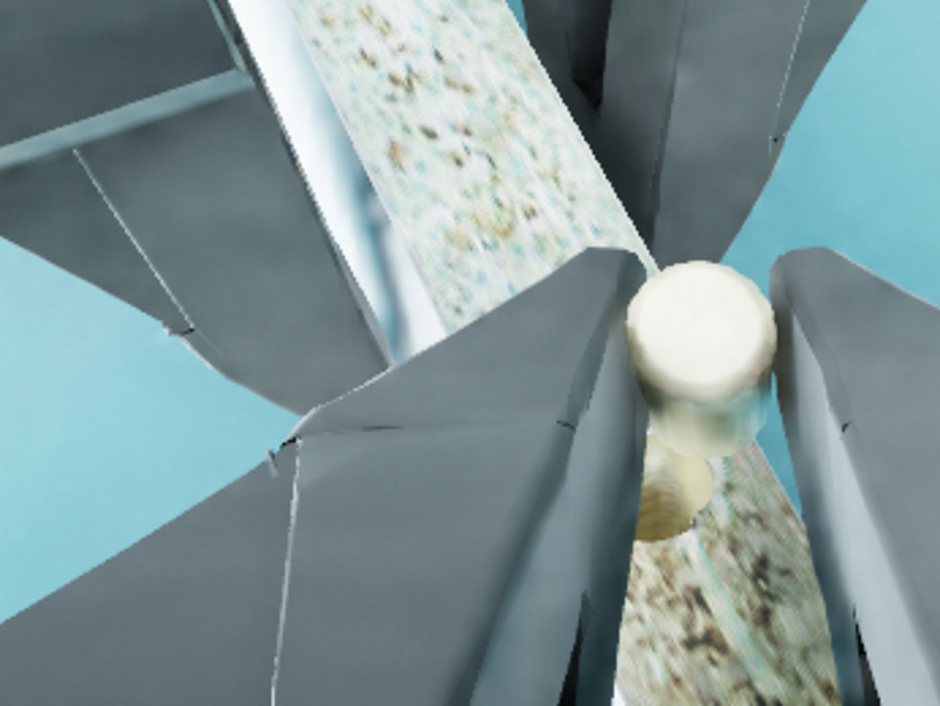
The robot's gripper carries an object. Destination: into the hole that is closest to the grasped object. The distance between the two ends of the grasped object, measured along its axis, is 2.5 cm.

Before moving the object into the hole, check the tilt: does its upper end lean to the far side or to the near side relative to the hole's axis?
near side
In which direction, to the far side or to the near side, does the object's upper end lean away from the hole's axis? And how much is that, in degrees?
24° to the near side
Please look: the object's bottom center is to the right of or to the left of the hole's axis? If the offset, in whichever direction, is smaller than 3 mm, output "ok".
right
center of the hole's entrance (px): (653,486)
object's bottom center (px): (706,403)
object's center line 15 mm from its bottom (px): (702,359)
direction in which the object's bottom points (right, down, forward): [-0.10, 0.24, 0.97]
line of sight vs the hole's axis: 31°
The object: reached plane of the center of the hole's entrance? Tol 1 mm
no
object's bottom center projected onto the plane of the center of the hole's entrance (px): (708,476)
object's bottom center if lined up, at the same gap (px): (647,413)
